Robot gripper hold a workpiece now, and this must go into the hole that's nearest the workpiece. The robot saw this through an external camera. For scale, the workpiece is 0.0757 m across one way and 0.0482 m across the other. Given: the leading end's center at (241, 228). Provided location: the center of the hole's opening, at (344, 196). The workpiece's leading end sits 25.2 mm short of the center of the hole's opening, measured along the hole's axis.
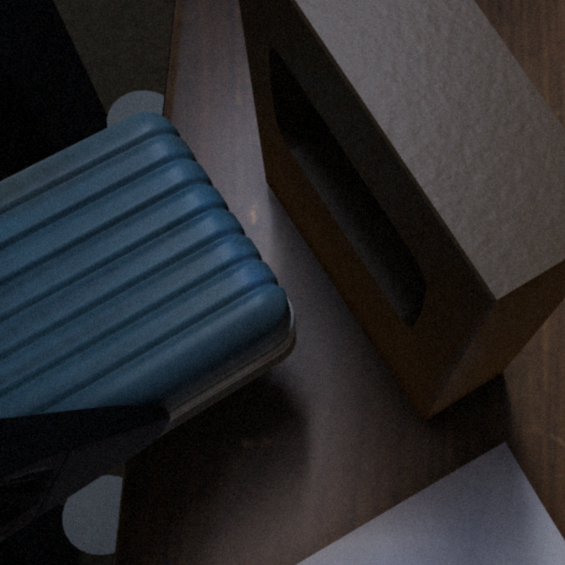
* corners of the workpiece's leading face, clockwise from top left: (171, 112), (295, 298), (303, 331), (195, 170)
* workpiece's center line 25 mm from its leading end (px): (164, 271)
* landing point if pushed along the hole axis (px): (315, 190)
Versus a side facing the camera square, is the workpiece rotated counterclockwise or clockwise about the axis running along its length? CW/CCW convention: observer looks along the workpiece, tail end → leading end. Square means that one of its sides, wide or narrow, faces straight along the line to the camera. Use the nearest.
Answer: counterclockwise
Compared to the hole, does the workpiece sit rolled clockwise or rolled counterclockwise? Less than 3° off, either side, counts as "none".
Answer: none
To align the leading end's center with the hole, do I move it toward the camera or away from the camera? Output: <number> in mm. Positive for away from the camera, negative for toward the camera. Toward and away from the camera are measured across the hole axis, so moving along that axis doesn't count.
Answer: -29.8
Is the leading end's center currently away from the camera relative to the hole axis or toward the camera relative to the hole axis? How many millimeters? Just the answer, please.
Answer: 29.8 mm away
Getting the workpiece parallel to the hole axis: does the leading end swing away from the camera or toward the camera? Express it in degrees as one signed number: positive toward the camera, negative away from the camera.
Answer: -1.8
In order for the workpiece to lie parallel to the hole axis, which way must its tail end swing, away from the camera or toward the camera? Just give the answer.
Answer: toward
